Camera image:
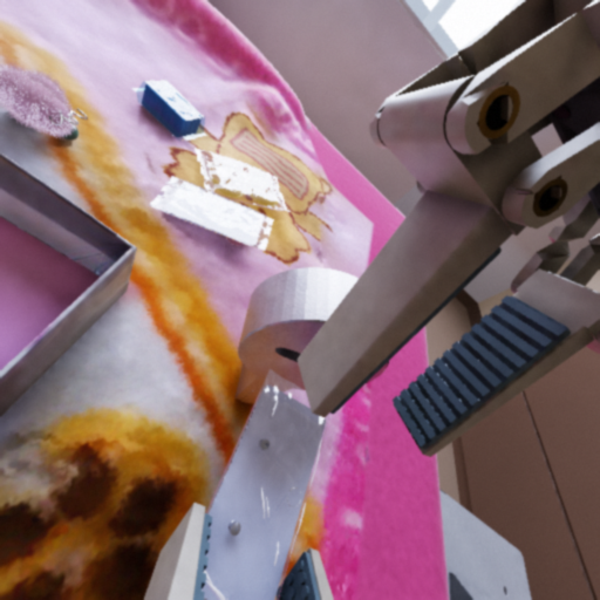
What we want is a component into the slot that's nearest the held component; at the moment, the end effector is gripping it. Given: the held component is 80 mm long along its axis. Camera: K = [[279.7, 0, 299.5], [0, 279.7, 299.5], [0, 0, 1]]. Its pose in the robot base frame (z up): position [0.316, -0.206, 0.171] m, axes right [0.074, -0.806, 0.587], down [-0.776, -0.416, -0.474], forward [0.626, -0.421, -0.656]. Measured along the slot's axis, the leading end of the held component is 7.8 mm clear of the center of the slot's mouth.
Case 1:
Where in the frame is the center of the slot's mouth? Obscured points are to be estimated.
(312, 363)
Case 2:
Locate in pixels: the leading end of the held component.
(302, 388)
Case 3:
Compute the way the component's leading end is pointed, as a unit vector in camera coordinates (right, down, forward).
[0.34, -0.77, 0.54]
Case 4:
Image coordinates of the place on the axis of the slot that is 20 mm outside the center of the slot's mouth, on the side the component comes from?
(309, 408)
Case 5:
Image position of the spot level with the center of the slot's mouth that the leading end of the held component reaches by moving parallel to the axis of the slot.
(303, 372)
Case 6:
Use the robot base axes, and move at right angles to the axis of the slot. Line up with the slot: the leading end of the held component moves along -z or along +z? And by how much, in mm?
10.7 mm +z
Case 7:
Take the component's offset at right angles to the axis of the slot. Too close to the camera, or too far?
Too far.
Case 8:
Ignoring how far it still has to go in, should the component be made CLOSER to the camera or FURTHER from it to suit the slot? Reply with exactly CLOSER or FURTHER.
CLOSER
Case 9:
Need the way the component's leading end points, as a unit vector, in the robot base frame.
[0.96, -0.19, 0.21]
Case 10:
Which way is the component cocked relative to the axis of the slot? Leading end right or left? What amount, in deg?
15.9° right
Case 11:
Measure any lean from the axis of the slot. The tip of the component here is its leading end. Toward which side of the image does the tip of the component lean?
Right
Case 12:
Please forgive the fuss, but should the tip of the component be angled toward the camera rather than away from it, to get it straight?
No
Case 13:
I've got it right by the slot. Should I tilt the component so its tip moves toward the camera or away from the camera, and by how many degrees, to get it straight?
Tip away from the camera, 3.5°
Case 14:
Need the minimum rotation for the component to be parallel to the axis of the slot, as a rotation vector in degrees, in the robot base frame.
[0, 12, 11]
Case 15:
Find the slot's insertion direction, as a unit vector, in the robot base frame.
[1.00, 0.00, 0.00]
